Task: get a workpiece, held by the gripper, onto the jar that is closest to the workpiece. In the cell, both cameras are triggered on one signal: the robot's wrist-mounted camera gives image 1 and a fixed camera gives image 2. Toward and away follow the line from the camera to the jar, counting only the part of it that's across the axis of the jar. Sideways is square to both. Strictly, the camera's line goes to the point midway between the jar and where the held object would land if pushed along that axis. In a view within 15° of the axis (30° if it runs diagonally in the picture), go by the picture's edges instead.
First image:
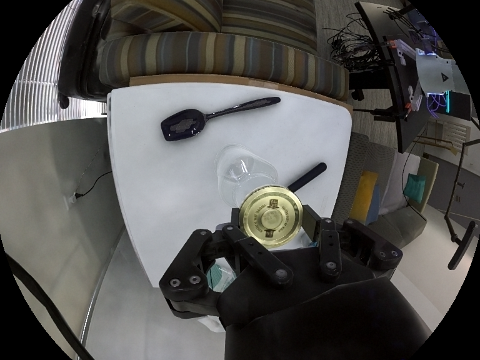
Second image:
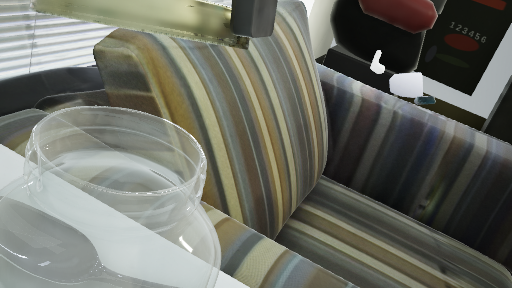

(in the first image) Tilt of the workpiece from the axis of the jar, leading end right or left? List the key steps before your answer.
Leading end at (270, 215)
10 mm back along its center line: (272, 219)
If it were straight, that would be at (273, 221)
The difference has a component of 0.5 px left
At about 1.04 px/mm, that's 0.5 / 1.04 = 0.5 mm
Its tail end leans asin(0.5 / 10) = 3° that way, so its leading end points right
Answer: right
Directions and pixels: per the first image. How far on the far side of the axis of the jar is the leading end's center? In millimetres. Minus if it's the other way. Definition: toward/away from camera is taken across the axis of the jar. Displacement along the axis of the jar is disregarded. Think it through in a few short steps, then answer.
The first image: leading end at (270, 215), jar at (258, 198)
The second image: leading end at (144, 31), jar at (124, 144)
Let g be the gap along the axis, d the offset away from the first image's camera, and s the offset to the right in the first image
s ≈ -0.8 mm
In the first image it looks 21.5 mm out along the axis: 0.54 g + 0.84 d = 21.5
In the second image it looks 35.5 mm out along the axis: 0.87 g - 0.49 d + 0.03 s = 35.5
Solving: g = 40.6 mm, d = -0.5 mm
Answer: -0.5
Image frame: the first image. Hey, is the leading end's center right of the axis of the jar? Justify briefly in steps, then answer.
Leading end at (270, 215), jar at (258, 198)
Gap along the axis ≈ 40.6 mm
Pushed straight on, it lands at (257, 198)
Its miss has a component of 0.6 px left
Scale that way ≈ 0.82 px/mm
Offset = 0.6 / 0.82 = 0.7 mm
Answer: no
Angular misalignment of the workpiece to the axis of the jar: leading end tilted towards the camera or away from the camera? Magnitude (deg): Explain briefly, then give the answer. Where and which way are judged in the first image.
If it were straight, the workpiece would be seen about 40° from end-on
It's seen about 23° from end-on
Its tail end leans 40 - 23 = 17° towards the camera, so its leading end points away from the camera
Answer: 17° away
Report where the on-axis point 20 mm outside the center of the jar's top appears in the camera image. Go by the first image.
(264, 206)
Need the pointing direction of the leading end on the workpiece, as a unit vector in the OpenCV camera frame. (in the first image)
[-0.01, -0.15, 0.99]
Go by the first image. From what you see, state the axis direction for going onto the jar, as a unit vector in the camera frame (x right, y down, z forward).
[-0.22, -0.35, 0.91]
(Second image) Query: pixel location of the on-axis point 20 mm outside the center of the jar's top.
(134, 92)
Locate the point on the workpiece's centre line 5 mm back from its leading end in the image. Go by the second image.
(146, 14)
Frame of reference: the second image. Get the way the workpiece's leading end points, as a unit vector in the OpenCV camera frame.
[-0.17, 0.97, 0.18]
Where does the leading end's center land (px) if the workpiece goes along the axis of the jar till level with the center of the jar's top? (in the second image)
(122, 143)
